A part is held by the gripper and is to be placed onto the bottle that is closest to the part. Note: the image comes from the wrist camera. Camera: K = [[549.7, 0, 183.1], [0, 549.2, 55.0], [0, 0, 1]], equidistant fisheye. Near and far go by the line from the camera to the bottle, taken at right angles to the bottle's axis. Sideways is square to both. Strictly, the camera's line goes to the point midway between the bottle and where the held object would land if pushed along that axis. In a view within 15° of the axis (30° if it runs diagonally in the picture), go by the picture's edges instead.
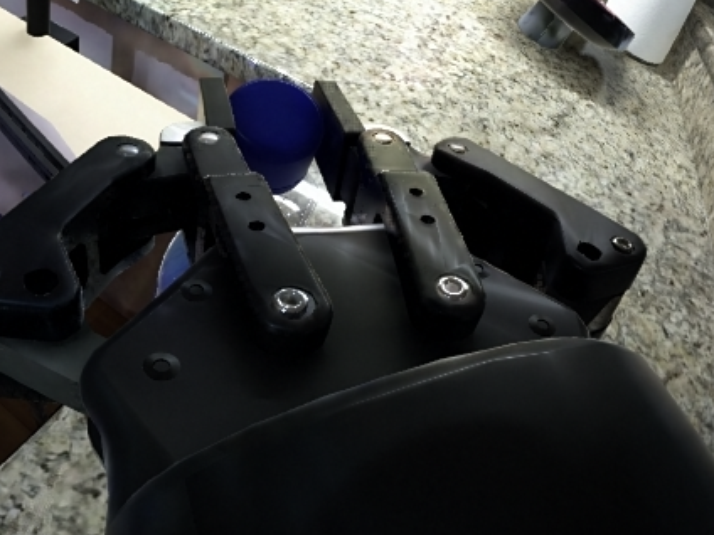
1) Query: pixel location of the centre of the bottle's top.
(283, 187)

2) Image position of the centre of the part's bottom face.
(263, 155)

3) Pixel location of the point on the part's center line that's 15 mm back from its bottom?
(271, 127)

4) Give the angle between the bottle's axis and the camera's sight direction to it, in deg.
44.1

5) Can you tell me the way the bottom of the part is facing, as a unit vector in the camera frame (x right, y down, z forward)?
[-0.04, 0.69, 0.73]

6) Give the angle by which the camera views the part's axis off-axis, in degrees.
34.5

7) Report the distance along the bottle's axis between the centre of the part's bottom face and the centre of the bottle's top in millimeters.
13.6 mm

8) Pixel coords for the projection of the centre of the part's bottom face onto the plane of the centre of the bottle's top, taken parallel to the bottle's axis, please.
(254, 183)

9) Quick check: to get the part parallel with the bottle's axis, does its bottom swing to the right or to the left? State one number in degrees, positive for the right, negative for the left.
-0.4

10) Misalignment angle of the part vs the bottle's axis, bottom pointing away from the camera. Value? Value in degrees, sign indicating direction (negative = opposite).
+12.1

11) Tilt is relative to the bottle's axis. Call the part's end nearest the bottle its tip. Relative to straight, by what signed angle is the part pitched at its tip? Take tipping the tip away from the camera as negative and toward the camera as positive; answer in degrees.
-12.1°
